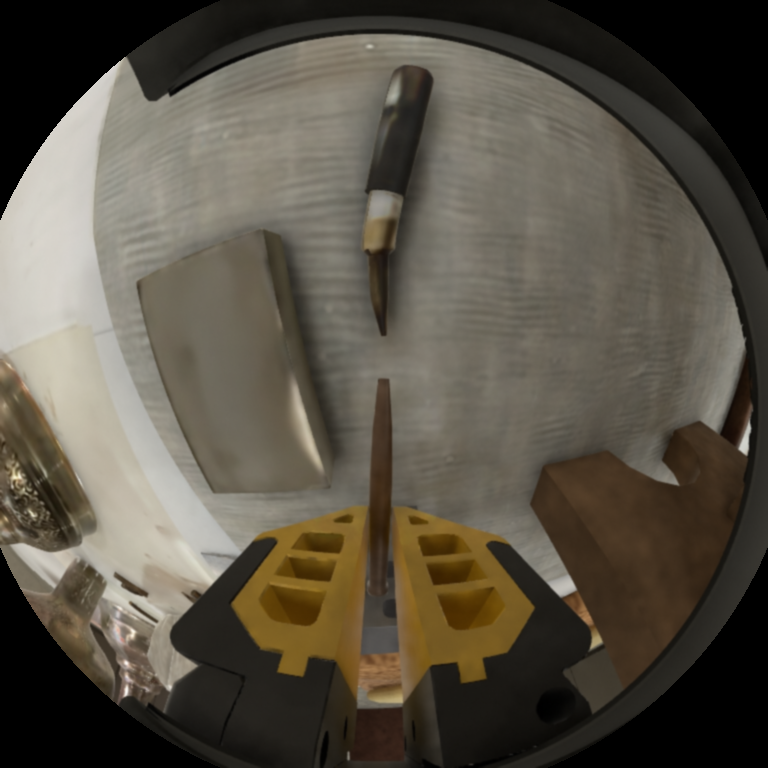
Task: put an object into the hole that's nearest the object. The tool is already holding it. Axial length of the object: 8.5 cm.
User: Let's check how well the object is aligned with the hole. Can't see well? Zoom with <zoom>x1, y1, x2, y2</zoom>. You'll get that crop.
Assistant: <zoom>310, 540, 420, 650</zoom>
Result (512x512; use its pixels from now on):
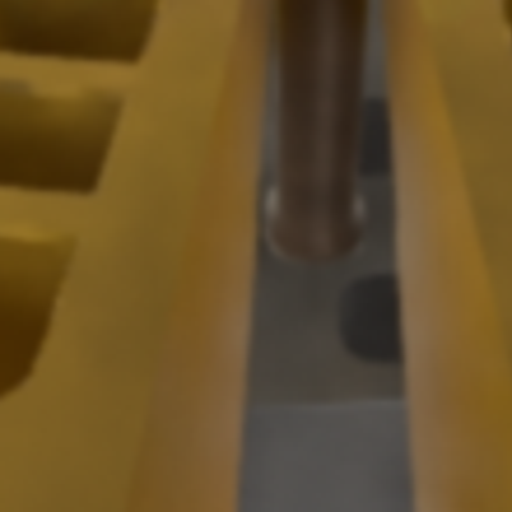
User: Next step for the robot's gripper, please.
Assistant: Swing the object's tail end 9° nearer to the camera, pivoting on its leading end. Move the object 7 mm to the right. Then slide it straight in.
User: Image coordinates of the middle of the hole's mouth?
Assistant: (390, 317)
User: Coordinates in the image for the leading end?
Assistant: (314, 232)
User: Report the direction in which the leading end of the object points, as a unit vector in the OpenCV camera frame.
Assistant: [-0.03, 0.97, 0.24]
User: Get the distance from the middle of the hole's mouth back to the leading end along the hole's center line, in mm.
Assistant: 20
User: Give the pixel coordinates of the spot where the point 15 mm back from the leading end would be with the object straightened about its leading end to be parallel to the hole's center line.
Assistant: (315, 151)
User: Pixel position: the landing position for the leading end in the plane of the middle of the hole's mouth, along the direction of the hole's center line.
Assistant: (314, 317)
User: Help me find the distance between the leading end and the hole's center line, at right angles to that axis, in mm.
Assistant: 7
